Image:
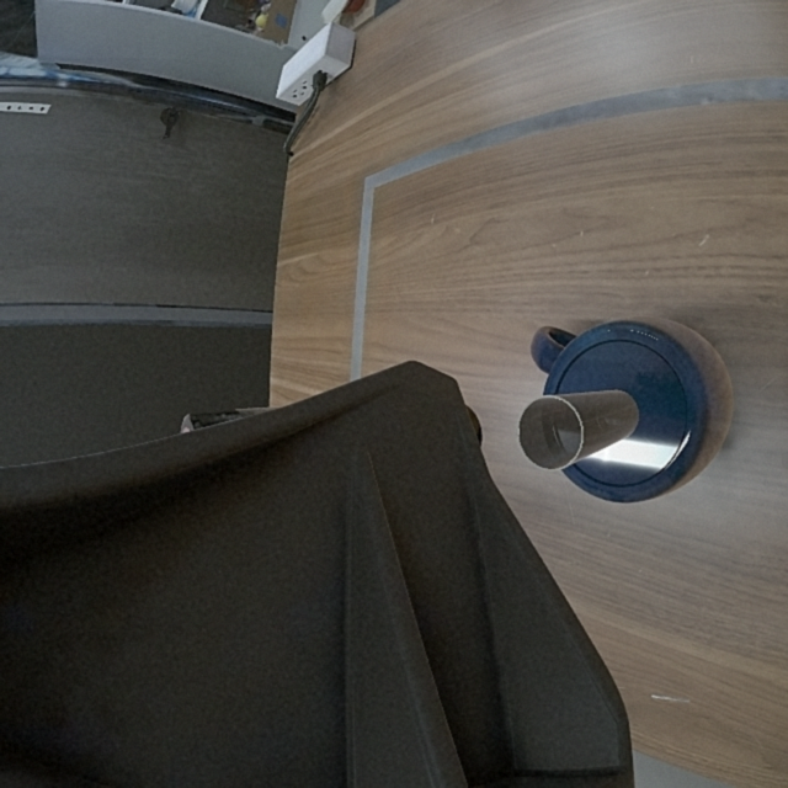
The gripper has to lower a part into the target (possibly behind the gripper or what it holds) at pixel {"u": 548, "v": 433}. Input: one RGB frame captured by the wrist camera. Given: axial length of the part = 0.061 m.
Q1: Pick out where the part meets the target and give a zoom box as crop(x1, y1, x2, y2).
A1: crop(370, 300, 620, 550)
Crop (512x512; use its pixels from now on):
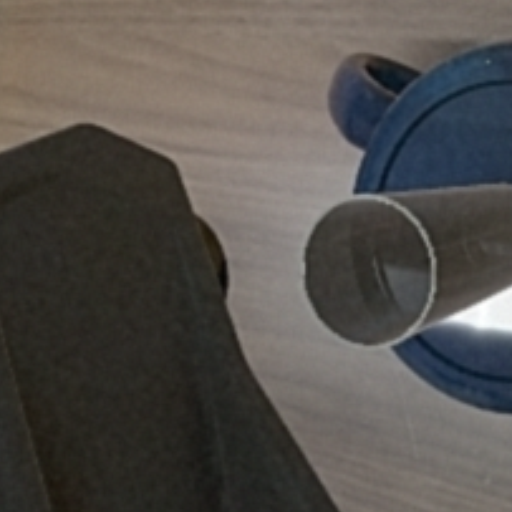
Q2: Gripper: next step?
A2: Move the part 4.4 mm toward the bottom of the picture and 14.9 mm nearer to the camera. Then guide it straight in.
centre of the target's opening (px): (364, 272)
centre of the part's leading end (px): (175, 274)
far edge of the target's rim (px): (303, 284)
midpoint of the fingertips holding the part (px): (64, 208)
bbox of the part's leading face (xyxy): [125, 205, 231, 341]
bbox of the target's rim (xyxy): [302, 198, 431, 344]
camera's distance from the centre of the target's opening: 10.3 cm
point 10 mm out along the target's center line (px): (324, 282)
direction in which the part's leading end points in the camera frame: [0.75, -0.04, 0.66]
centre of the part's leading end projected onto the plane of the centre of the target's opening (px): (259, 259)
